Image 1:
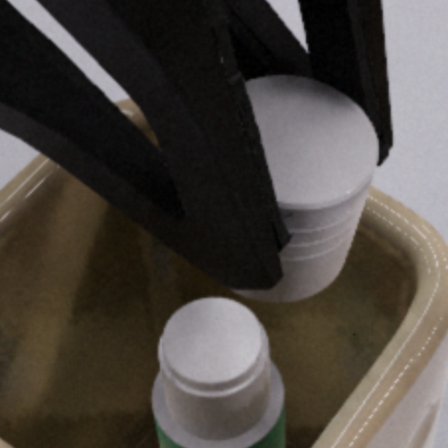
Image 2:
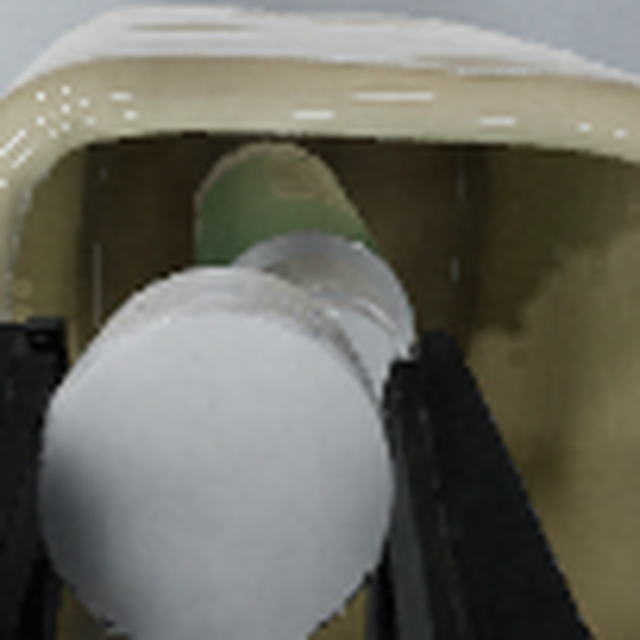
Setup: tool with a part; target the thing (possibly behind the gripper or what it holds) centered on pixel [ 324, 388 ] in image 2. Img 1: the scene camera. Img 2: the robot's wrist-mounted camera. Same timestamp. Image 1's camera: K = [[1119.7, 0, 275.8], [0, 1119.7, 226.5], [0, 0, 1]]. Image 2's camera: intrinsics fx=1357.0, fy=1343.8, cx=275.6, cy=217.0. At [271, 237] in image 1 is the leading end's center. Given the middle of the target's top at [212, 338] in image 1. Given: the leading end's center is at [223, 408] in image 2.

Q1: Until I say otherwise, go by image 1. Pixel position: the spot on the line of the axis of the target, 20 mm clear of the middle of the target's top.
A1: [206, 271]
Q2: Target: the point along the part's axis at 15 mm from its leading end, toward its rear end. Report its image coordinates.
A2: [283, 180]
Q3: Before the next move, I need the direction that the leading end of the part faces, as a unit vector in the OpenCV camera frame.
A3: [-0.13, 0.59, 0.80]
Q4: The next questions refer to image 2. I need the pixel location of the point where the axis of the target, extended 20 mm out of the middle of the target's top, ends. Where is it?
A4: [347, 461]
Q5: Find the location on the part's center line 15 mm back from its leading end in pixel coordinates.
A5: [219, 450]
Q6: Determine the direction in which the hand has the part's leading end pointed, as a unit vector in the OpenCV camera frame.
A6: [-0.02, -0.07, 1.00]
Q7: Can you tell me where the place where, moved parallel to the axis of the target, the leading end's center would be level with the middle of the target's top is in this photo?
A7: [217, 340]
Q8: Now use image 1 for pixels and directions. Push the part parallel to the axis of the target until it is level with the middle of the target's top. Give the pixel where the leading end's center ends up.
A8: [272, 307]
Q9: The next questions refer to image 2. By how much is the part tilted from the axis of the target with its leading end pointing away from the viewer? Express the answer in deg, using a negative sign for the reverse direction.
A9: 8
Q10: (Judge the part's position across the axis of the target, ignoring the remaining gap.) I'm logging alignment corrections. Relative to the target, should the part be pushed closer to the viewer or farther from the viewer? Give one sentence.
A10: It should be pushed farther from the viewer.
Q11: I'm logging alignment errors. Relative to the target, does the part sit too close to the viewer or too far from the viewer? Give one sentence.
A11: It sits too close to the viewer.
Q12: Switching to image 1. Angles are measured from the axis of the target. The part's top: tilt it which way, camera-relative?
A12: Away from the camera.
